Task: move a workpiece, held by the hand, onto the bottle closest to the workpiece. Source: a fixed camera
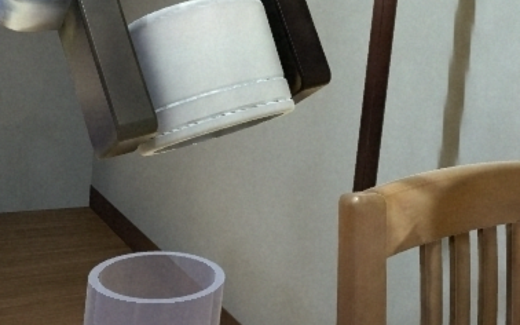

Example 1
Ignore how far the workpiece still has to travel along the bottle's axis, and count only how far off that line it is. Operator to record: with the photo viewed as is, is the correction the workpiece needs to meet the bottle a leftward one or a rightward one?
Leftward

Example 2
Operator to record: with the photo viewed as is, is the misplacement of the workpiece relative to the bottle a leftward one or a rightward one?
Rightward

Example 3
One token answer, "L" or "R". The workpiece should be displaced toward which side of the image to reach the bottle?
L

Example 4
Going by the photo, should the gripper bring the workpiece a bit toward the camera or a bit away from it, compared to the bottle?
A bit toward the camera, 7.7 mm.

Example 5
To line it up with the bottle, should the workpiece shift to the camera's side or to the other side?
the camera's side

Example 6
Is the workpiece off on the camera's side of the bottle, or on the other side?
the other side

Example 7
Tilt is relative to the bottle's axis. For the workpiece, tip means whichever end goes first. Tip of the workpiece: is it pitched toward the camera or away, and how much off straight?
Toward, 15°

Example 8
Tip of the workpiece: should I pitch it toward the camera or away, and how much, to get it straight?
Away, 15°

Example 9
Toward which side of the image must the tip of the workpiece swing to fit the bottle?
Left

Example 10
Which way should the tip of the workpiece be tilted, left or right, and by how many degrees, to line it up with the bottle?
Left, 21 degrees

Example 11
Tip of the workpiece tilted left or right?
Right
